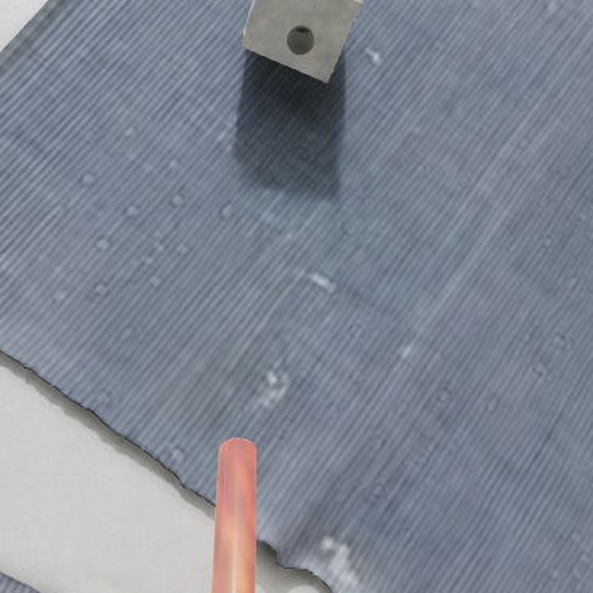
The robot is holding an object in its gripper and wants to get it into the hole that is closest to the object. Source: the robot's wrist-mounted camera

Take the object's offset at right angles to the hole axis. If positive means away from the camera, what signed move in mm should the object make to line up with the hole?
-3 mm
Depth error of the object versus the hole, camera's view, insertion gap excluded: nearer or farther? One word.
farther
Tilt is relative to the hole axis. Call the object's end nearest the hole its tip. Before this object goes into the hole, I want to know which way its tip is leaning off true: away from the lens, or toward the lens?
Away from the lens
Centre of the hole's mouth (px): (300, 40)
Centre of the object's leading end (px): (237, 449)
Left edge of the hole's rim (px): (286, 38)
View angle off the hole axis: 22°
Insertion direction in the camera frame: [0.09, -0.76, 0.64]
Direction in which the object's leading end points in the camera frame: [0.00, -0.75, 0.67]
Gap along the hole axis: 214 mm
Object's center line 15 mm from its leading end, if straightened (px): (229, 503)
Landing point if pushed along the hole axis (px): (299, 47)
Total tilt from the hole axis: 6°
